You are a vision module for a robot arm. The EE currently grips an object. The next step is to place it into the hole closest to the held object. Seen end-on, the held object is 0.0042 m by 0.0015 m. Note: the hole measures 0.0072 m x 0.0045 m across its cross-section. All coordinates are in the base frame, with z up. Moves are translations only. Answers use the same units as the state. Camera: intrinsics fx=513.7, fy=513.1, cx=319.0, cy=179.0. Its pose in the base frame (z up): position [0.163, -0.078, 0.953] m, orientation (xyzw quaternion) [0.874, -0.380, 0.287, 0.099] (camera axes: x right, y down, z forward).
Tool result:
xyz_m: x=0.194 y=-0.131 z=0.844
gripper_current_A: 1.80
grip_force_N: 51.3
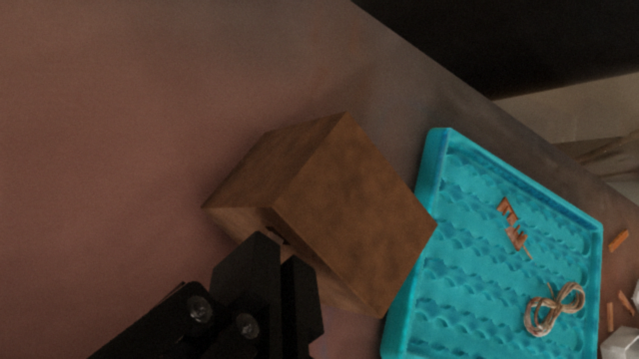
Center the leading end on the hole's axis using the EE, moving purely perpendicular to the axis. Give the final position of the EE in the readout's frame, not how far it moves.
x=0.194 y=-0.133 z=0.841
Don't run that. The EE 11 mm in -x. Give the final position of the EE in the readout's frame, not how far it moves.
x=0.183 y=-0.131 z=0.844
